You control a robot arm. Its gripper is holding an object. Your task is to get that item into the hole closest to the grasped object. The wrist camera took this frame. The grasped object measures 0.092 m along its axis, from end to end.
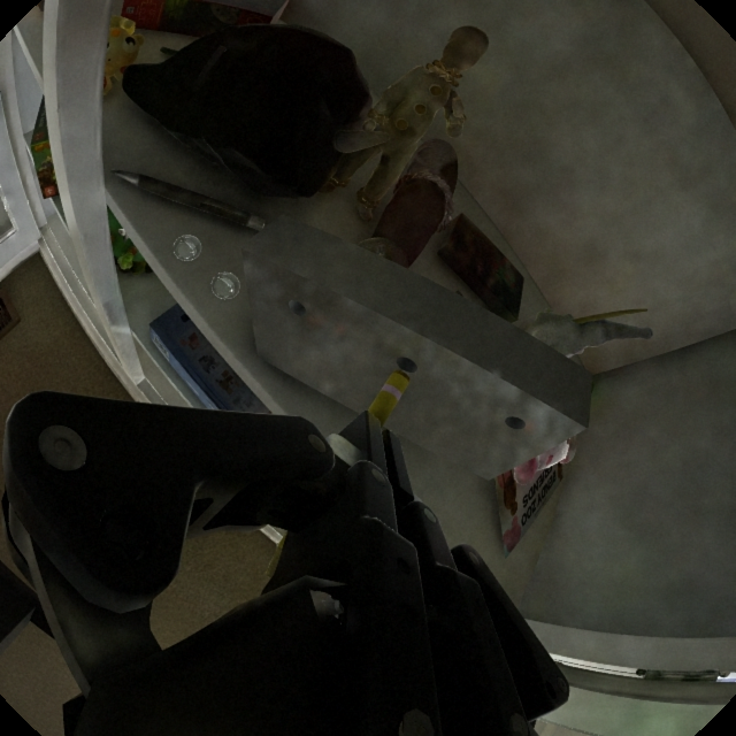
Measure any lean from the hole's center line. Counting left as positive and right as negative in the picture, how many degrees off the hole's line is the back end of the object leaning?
3.6°

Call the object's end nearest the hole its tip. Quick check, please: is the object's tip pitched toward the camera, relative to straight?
Yes

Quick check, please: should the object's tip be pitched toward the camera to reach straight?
No
